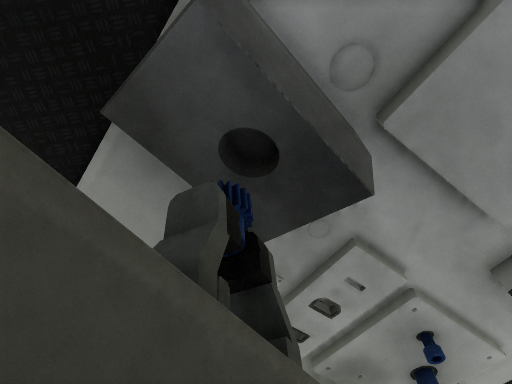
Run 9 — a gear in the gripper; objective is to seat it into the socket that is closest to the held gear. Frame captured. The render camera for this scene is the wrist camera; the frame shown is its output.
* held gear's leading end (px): [222, 201]
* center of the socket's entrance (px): [248, 154]
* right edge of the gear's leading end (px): [250, 205]
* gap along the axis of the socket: 18.6 mm
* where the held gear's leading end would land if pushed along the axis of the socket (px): [233, 169]
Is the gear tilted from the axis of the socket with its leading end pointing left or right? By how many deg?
left, 15°
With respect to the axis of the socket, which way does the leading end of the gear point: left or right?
left
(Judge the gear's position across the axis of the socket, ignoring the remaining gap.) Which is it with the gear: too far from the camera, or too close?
Too far from the camera, 10.5 mm.
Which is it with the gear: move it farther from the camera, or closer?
Move it closer to the camera, 10.5 mm.
